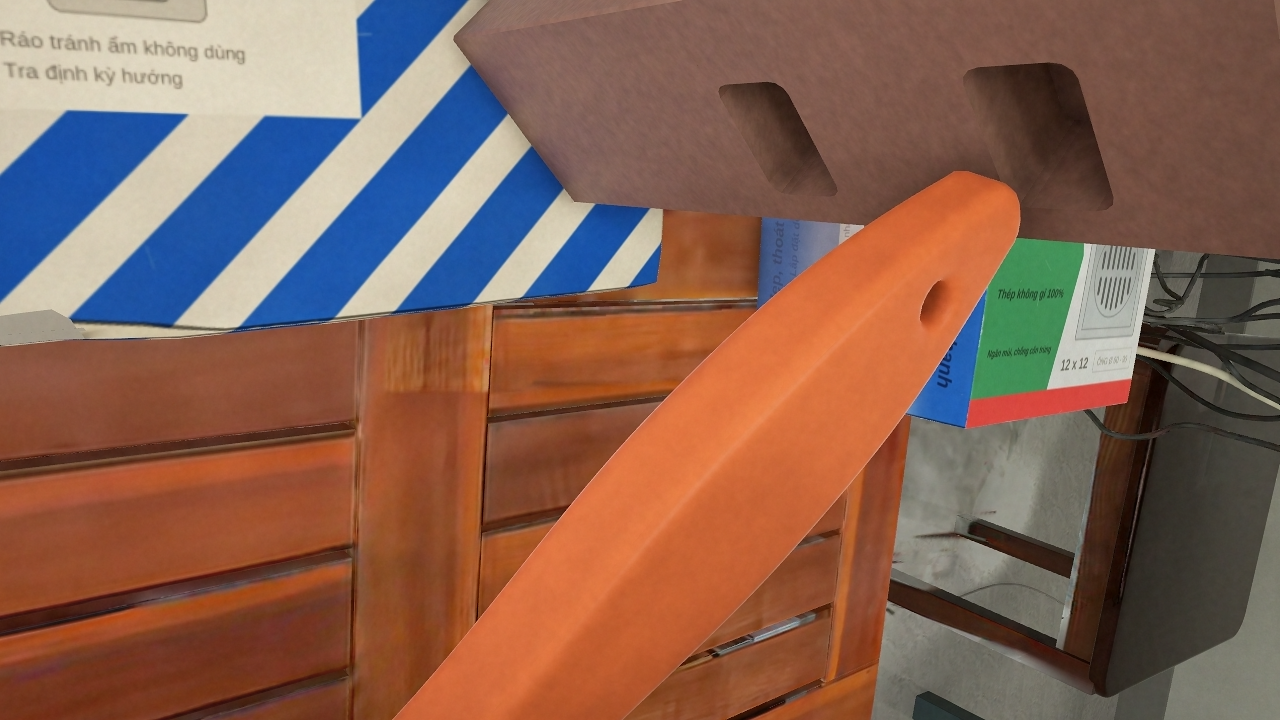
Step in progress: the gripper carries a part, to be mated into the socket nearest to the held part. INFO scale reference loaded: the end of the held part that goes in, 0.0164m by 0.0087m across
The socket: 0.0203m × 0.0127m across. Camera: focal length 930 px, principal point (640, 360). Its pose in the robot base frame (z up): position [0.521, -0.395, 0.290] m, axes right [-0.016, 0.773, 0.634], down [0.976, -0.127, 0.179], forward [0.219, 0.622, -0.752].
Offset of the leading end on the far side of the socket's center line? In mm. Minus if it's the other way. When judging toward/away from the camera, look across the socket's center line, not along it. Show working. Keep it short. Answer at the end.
Leading end at (996, 193), socket at (1038, 141)
Gap along the axis ≈ 6.6 mm
Pushed straight in, it lands at (1024, 151)
Its miss has a component of 16.1 px away from the camera
Scale that way ≈ 6.47 px/mm
Offset = 16.1 / 6.47 = 2.5 mm
=> 2.5
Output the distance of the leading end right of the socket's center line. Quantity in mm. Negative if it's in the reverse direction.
-0.7
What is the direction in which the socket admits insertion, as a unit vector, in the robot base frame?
[-0.67, 0.74, 0.00]
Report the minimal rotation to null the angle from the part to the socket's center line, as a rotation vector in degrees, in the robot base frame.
[-7, -7, 1]
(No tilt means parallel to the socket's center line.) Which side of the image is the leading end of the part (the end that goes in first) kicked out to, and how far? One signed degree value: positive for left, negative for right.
-8°
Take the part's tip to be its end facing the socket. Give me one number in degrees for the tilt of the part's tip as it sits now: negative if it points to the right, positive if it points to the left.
-8°
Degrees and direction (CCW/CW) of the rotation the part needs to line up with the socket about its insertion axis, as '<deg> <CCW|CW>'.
10 CCW
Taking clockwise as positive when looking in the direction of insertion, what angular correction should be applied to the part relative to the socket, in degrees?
-10°
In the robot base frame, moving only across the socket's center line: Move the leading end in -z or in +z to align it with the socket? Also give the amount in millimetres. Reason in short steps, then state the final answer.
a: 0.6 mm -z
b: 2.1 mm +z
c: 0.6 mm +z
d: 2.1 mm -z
Move right ≈ 0.7 mm, along [0.46, 0.42, 0.78]
Move away from the camera ≈ -2.5 mm, along [0.57, 0.52, -0.63]
z: 0.7 × 0.78 + -2.5 × -0.63 = 2.1 mm
=> b
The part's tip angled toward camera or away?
toward
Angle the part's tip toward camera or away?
away
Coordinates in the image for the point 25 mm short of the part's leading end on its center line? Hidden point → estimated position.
(847, 353)
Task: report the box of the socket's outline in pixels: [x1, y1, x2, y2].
[957, 60, 1118, 212]
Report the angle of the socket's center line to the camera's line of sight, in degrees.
49
